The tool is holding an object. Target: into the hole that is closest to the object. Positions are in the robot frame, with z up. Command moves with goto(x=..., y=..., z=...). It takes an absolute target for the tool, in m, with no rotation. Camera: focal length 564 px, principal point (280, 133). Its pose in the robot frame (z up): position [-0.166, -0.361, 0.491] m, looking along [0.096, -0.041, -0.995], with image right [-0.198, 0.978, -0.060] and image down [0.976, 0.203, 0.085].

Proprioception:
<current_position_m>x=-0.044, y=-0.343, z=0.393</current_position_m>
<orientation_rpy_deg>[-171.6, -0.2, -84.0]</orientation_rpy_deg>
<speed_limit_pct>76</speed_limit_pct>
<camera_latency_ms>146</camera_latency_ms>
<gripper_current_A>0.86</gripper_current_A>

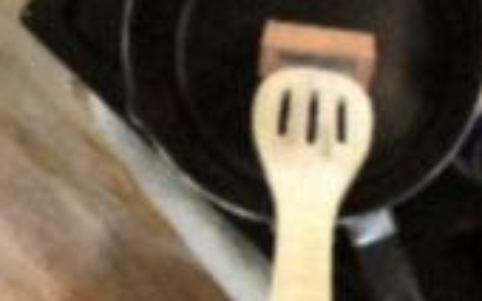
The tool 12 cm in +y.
goto(x=-0.044, y=-0.223, z=0.393)
